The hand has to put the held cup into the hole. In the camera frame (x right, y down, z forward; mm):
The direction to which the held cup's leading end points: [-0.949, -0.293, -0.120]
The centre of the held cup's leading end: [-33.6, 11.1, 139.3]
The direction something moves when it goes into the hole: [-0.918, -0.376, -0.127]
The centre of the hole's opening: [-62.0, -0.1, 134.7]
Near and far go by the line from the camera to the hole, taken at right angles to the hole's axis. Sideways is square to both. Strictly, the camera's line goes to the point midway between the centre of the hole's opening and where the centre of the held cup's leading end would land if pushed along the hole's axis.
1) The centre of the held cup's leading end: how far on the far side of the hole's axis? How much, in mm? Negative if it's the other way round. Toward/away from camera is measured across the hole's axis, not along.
1

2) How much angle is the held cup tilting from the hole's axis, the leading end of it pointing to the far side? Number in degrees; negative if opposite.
1

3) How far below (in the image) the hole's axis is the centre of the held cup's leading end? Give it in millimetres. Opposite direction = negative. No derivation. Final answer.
-1

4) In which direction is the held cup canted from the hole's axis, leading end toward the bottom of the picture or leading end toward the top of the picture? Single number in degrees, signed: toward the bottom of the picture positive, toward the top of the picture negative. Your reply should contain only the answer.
5
